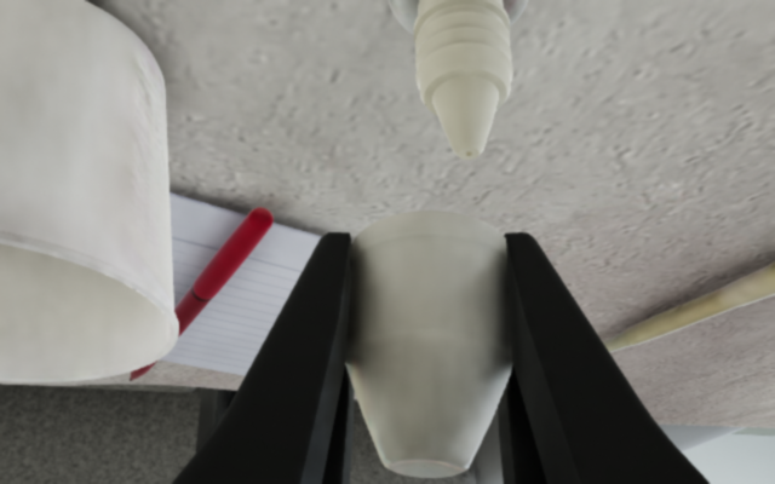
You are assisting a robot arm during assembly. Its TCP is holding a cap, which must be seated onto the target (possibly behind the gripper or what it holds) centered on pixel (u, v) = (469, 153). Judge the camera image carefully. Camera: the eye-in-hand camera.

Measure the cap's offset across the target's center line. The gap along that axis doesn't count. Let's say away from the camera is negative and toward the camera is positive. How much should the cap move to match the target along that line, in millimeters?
-2.2 mm
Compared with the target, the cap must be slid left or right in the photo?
Right
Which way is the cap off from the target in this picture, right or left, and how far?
Left, 5.8 mm
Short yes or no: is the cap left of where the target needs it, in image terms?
Yes
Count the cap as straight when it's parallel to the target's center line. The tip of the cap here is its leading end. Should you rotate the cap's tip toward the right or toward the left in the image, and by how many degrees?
Toward the left, 4.2°
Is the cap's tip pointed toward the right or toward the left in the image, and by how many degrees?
Toward the right, 4.2°
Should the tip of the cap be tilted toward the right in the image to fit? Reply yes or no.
no
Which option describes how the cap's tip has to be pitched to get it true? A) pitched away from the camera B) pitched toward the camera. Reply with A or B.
B
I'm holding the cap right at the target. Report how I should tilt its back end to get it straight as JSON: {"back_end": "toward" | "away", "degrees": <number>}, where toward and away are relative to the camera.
{"back_end": "away", "degrees": 3.4}
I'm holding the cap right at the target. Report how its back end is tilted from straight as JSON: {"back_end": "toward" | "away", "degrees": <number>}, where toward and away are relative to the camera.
{"back_end": "toward", "degrees": 3.4}
